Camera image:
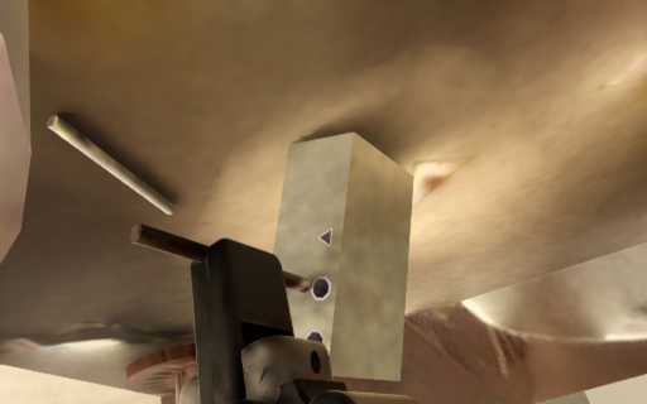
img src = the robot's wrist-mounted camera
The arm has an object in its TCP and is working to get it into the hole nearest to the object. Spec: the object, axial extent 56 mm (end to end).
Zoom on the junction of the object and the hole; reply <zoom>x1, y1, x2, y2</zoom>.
<zoom>250, 230, 380, 360</zoom>
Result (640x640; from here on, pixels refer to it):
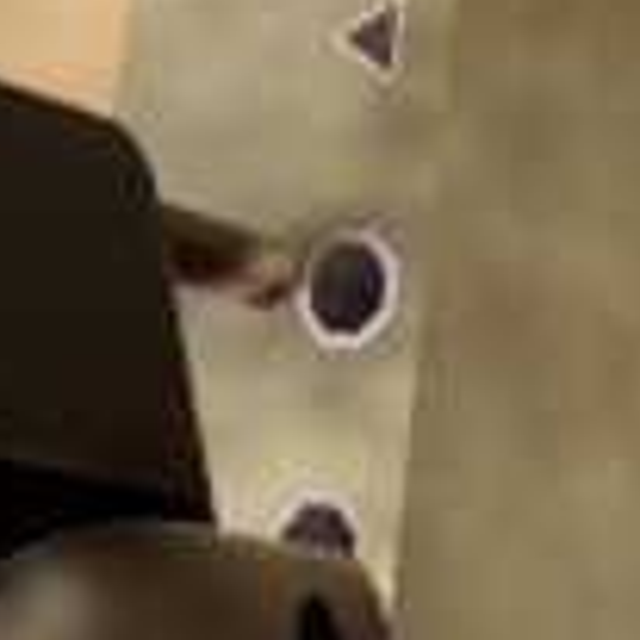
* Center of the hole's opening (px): (347,287)
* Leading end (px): (267,274)
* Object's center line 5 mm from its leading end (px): (211,256)
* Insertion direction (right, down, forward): [0.59, 0.30, 0.75]
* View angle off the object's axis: 42 degrees
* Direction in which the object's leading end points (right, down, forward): [0.61, 0.32, 0.72]
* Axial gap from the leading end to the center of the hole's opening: 1.5 mm
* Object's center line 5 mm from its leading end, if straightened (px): (213,258)
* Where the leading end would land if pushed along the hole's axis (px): (282,278)
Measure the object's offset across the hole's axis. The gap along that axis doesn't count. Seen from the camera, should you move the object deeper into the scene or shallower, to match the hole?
Shallower
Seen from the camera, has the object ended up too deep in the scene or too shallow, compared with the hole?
Too deep
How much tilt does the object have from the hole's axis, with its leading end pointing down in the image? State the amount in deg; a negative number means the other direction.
1
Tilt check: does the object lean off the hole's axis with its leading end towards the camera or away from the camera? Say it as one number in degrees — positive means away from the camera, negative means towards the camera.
-2
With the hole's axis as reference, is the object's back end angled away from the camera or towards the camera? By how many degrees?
Away, 2 degrees
